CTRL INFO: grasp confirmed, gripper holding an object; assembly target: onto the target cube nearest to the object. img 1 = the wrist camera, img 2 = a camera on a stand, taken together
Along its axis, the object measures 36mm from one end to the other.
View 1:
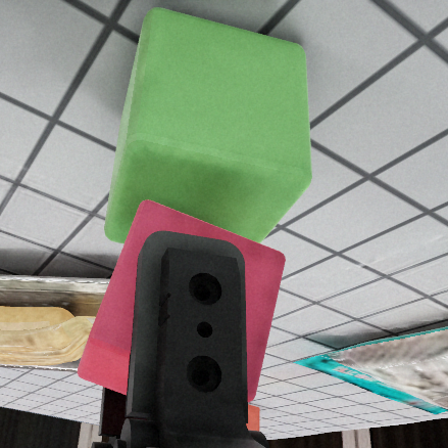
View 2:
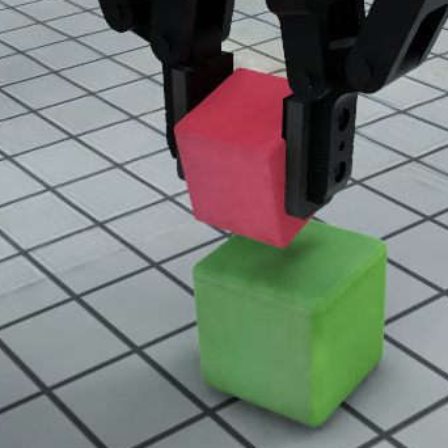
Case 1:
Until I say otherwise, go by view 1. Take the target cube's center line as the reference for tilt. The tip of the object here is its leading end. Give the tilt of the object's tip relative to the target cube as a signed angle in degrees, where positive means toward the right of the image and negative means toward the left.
+12°
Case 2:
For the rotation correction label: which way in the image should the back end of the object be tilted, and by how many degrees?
Right, 12°
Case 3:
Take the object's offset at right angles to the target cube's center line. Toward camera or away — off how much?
7.3 mm toward the camera.
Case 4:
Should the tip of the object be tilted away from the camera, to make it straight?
No
